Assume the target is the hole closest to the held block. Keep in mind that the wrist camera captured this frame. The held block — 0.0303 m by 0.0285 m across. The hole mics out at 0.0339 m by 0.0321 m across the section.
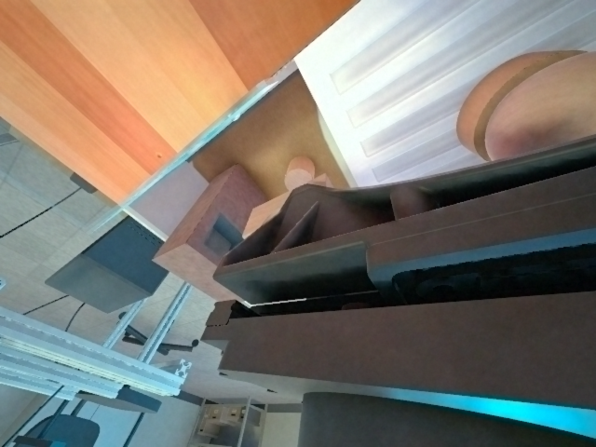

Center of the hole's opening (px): (227, 240)
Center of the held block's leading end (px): (259, 234)
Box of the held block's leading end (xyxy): [241, 208, 274, 262]
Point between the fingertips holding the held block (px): (312, 203)
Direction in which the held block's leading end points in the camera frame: [-0.85, 0.35, 0.38]
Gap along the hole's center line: 32.0 mm
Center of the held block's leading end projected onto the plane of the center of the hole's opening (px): (228, 247)
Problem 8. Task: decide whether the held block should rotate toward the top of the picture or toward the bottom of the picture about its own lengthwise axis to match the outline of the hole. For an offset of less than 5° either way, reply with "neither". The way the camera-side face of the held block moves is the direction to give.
neither
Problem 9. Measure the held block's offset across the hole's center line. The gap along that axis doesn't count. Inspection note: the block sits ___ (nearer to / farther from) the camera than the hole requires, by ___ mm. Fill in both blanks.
Nearer to, 2.0 mm
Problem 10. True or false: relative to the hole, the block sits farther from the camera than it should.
False
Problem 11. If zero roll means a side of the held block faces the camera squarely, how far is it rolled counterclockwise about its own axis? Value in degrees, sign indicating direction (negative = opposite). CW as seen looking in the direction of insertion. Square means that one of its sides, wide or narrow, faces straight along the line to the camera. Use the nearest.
34
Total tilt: 0°
